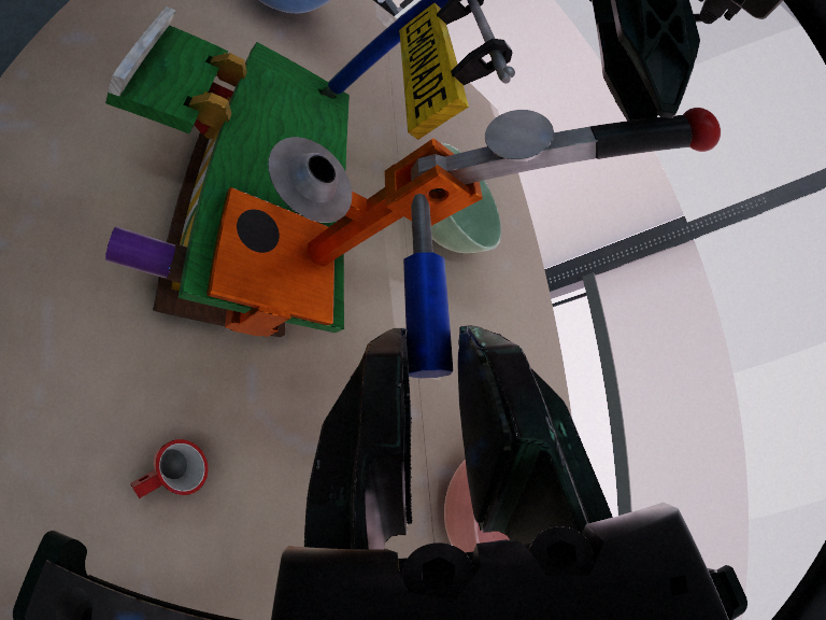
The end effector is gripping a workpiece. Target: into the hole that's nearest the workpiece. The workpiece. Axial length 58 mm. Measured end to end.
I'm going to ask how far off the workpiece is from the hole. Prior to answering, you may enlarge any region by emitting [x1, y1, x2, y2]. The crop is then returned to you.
[350, 150, 530, 330]
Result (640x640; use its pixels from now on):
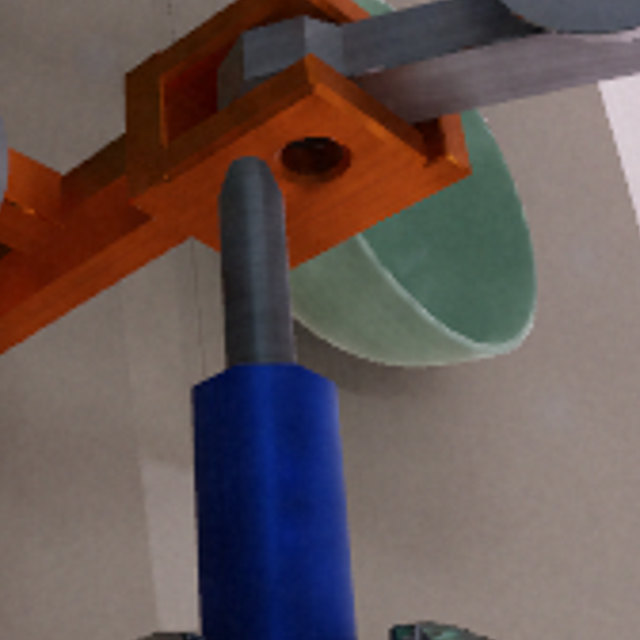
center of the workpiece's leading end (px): (248, 166)
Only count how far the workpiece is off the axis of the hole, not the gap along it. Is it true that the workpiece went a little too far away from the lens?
No
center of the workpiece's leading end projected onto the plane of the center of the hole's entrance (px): (243, 109)
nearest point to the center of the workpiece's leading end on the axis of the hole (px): (318, 215)
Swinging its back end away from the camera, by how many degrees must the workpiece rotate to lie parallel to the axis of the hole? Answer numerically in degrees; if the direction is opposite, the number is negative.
0
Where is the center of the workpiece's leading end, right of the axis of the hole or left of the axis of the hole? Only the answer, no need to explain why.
left
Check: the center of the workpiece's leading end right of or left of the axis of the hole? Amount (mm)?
6.3 mm left
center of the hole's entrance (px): (312, 160)
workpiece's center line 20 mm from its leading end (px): (259, 351)
